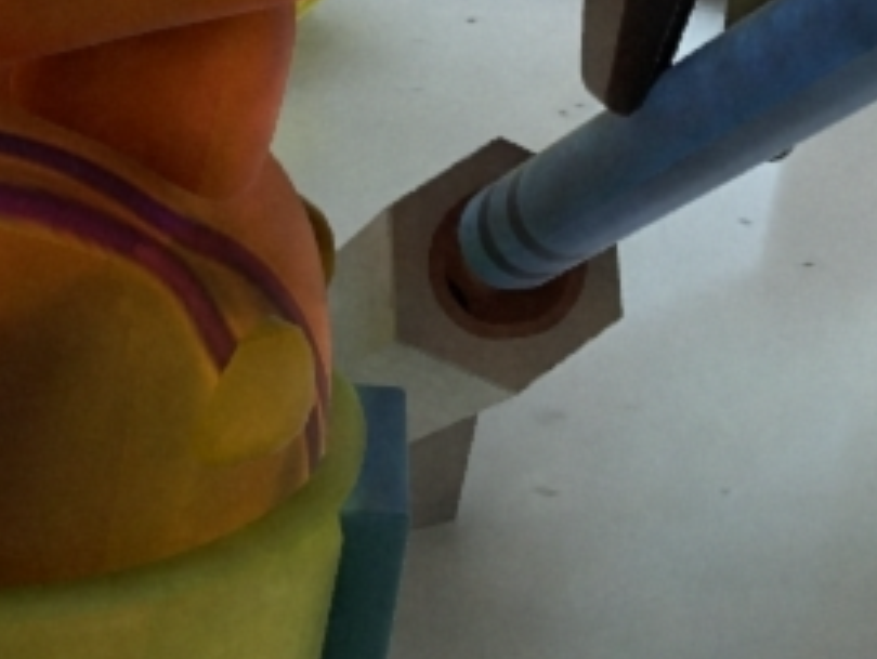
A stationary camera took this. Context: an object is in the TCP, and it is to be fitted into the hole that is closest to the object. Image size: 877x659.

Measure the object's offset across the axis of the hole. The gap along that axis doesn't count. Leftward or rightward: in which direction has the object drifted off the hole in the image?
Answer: Leftward
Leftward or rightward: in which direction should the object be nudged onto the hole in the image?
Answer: Rightward
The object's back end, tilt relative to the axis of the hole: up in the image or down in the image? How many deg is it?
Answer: Up, 4 degrees
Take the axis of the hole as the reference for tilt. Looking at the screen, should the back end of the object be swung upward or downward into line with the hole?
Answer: downward
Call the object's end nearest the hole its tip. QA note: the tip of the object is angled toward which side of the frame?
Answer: Left
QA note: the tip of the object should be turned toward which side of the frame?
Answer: Right
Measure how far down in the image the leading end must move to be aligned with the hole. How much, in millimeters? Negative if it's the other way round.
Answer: +1.3
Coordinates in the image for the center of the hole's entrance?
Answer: (509, 261)
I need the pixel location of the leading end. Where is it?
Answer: (511, 236)
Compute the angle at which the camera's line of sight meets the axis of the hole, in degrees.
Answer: 17 degrees
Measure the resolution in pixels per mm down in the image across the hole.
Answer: 12.6
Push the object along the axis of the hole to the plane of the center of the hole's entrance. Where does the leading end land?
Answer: (500, 244)
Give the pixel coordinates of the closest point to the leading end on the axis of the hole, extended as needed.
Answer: (520, 254)
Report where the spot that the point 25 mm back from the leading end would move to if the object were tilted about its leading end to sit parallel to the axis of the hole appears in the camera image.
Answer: (610, 169)
